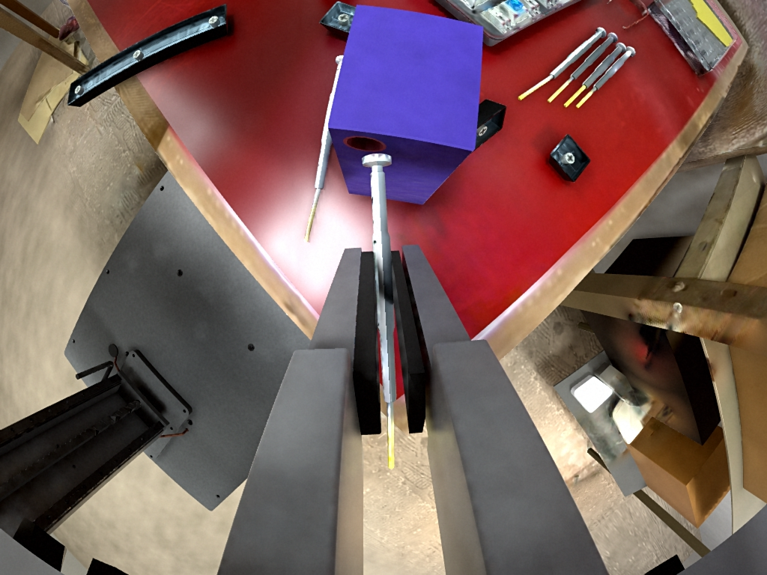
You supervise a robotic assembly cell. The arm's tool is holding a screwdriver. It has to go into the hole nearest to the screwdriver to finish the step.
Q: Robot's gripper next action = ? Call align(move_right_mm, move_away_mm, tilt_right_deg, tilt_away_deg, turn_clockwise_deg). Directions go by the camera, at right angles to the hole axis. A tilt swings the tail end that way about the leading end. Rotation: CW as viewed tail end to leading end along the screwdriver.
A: align(-3.4, 0.0, -12, -3, 0)
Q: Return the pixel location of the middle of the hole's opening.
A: (364, 144)
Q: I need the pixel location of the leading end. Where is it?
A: (376, 156)
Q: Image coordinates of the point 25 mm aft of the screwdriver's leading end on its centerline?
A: (381, 258)
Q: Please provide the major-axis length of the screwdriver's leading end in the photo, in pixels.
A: 29
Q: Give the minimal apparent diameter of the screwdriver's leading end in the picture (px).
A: 7
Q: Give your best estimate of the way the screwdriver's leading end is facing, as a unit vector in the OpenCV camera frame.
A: [-0.05, -0.99, -0.14]
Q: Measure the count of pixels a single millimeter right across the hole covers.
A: 4.1
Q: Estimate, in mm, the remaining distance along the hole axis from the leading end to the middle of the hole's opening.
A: 2.7 mm
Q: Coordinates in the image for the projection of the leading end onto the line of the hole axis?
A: (362, 154)
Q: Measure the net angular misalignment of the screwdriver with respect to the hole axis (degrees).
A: 12
